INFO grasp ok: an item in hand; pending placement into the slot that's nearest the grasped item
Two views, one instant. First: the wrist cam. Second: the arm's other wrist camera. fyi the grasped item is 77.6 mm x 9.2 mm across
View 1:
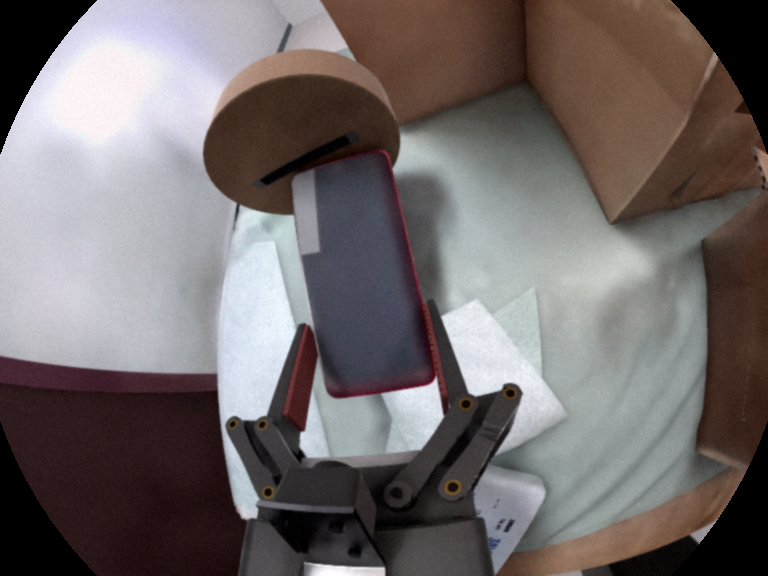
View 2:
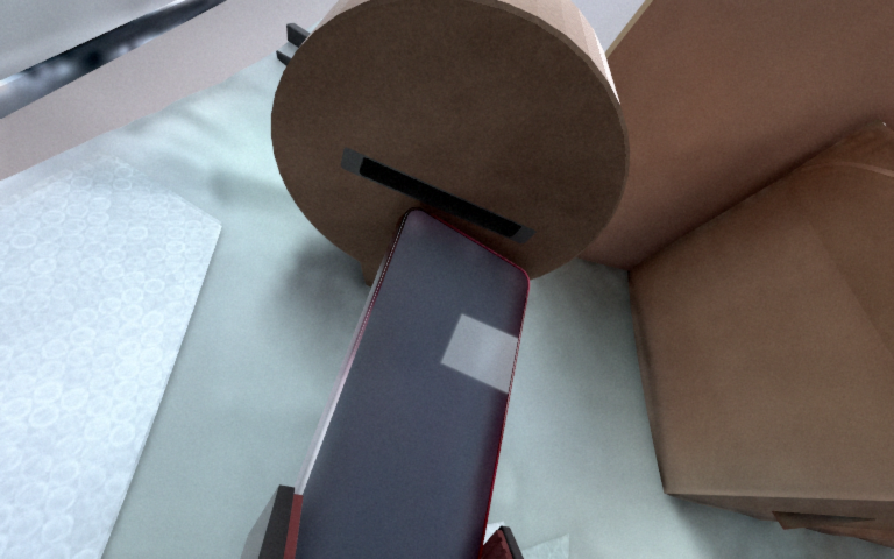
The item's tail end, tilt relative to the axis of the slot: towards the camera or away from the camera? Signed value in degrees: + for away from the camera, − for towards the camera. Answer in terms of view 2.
10
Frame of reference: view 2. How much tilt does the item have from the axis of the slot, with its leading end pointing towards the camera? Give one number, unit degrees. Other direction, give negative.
10
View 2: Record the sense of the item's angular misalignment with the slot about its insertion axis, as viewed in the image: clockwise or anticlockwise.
clockwise
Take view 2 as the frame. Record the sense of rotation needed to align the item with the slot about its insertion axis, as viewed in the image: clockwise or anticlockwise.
anticlockwise
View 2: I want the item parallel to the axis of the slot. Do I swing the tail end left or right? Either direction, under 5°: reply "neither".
right
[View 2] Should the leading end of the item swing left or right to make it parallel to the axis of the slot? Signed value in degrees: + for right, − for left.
-7
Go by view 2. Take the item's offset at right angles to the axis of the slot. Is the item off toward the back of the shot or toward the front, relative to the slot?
Toward the back
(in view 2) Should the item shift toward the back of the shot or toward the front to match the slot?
Toward the front
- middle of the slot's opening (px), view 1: (302, 161)
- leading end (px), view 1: (337, 163)
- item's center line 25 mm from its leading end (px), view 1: (342, 191)
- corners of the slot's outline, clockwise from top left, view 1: (259, 179), (345, 135), (351, 143), (266, 185)
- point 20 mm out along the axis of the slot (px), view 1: (302, 180)
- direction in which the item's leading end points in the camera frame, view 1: [-0.20, -0.98, 0.07]
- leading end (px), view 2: (472, 243)
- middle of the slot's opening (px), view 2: (444, 201)
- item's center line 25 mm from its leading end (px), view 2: (460, 287)
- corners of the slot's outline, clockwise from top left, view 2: (362, 156), (522, 226), (510, 238), (358, 173)
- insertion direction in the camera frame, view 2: [0.12, -0.82, 0.56]
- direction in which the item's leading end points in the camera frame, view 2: [0.26, -0.88, 0.40]
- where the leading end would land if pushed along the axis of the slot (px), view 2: (472, 237)
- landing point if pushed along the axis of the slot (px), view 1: (337, 159)
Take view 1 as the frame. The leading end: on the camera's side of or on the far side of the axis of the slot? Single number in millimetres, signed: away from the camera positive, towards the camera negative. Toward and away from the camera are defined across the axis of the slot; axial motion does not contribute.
3
